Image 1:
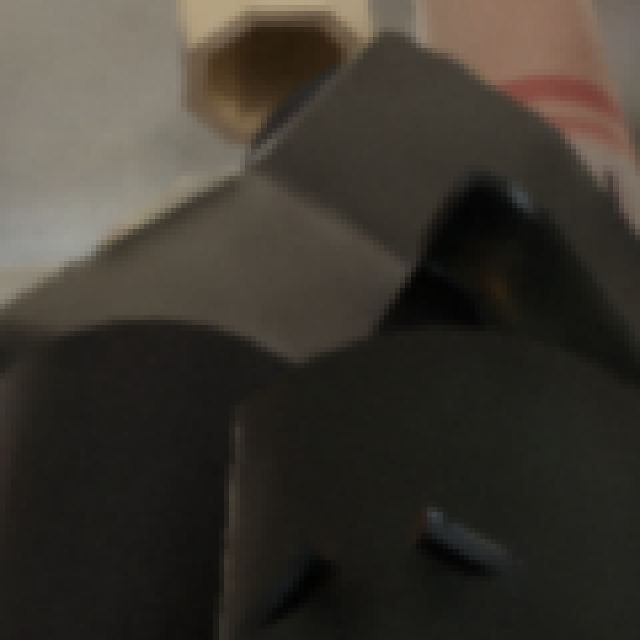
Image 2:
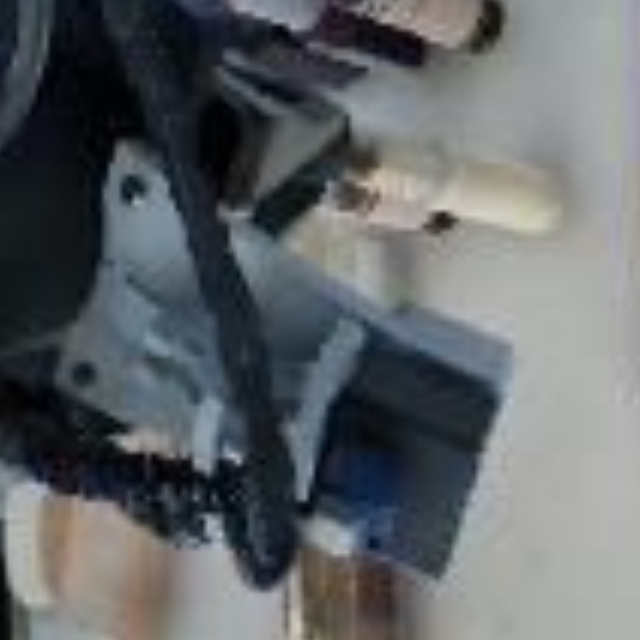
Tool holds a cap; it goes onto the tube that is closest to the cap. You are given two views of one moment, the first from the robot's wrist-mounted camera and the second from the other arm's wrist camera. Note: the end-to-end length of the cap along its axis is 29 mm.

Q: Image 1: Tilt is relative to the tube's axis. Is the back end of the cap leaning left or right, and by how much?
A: Right, 12.2°

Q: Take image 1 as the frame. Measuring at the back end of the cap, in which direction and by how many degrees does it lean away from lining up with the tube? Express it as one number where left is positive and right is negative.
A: -12.2°

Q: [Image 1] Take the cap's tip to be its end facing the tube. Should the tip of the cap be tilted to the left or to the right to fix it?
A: The tip should be tilted to the right.

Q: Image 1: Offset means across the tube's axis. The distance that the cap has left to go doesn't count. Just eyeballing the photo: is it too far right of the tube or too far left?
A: It's too far right.

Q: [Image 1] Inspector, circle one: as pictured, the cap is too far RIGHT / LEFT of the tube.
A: Right

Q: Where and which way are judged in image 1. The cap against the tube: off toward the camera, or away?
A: away

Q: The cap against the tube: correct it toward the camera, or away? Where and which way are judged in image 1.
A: toward the camera

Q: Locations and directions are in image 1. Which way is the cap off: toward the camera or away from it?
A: Away from the camera, 2.9 mm.
